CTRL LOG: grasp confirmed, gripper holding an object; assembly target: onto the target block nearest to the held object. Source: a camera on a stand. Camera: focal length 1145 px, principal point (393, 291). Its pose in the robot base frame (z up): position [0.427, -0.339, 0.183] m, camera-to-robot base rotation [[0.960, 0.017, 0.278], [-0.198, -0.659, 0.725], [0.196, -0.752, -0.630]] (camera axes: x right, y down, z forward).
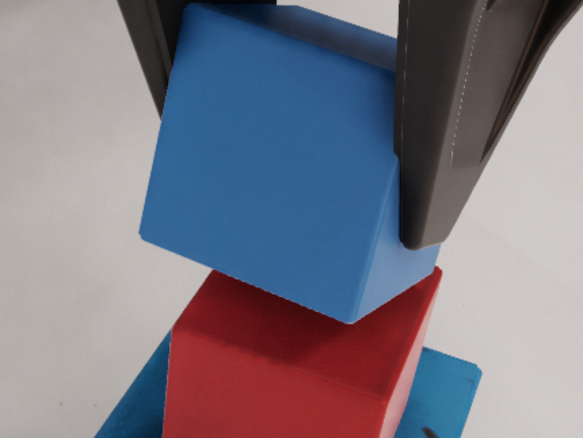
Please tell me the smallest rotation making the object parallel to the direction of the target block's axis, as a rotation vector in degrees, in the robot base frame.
[18, -9, 0]
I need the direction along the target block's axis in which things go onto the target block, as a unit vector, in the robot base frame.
[0.00, 0.00, -1.00]
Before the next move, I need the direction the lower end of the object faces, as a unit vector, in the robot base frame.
[-0.15, -0.31, -0.94]
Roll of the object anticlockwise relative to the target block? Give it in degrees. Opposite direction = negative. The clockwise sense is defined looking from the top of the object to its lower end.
-10
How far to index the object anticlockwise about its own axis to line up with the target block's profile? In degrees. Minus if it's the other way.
+10
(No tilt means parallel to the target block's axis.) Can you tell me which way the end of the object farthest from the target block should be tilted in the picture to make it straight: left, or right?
Left
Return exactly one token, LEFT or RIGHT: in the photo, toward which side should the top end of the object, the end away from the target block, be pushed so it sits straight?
LEFT
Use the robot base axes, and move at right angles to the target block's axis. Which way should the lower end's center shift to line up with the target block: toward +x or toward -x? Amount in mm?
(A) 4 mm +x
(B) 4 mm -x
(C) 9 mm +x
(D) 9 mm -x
A
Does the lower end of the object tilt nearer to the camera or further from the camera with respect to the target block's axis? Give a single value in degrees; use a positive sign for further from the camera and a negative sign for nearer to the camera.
-20
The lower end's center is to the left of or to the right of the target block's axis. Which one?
left
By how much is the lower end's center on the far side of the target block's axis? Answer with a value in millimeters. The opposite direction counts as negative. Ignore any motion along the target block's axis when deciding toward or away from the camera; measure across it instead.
-1
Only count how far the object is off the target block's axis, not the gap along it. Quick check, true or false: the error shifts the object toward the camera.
True
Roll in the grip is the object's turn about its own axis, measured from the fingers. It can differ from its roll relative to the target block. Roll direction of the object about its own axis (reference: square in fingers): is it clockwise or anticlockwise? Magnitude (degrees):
anticlockwise, 1 degree
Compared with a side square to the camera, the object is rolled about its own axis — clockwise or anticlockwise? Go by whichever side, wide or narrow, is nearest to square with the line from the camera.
clockwise
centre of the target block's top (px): (316, 294)
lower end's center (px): (293, 258)
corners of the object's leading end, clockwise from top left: (134, 239), (246, 203), (433, 275), (352, 328)
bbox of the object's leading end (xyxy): [134, 203, 433, 328]
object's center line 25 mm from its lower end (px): (342, 68)
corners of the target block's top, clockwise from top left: (256, 202), (446, 266), (387, 404), (167, 327)
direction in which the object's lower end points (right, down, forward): [-0.27, 0.91, 0.32]
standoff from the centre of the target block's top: 6 mm
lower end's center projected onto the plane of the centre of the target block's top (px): (287, 293)
